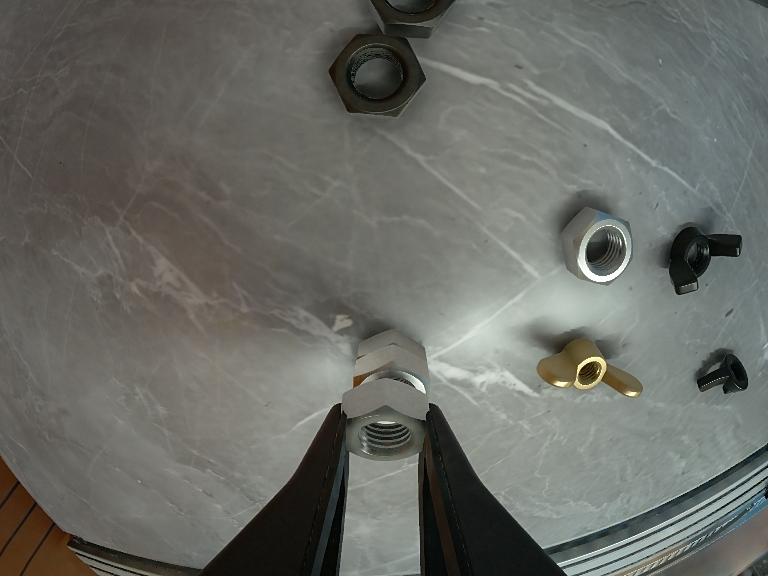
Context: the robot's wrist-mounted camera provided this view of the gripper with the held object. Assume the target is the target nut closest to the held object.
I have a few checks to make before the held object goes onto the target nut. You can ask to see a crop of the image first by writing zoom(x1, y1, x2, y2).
zoom(310, 330, 450, 470)
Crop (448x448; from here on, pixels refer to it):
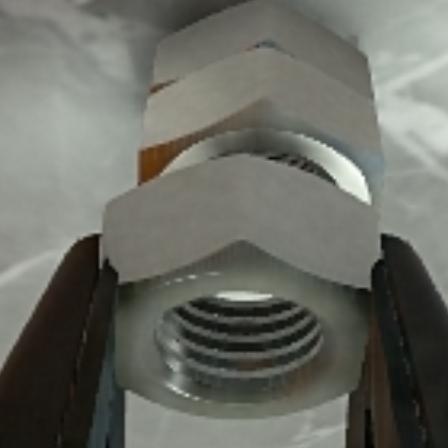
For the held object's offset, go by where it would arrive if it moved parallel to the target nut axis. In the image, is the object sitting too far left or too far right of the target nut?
Left
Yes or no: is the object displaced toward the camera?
Yes
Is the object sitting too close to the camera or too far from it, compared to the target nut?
Too close
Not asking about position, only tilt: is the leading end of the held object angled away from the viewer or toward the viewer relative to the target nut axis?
toward
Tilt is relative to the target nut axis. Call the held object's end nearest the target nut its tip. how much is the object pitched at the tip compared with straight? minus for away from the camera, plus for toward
+11°
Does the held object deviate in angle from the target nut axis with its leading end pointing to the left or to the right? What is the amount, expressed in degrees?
0°
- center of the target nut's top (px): (258, 221)
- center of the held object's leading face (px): (239, 245)
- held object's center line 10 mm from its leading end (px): (238, 334)
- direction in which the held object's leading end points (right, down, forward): [0.01, -0.53, 0.85]
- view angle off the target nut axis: 38°
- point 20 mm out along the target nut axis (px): (258, 368)
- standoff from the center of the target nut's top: 6.6 mm
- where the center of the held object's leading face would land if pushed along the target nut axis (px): (240, 201)
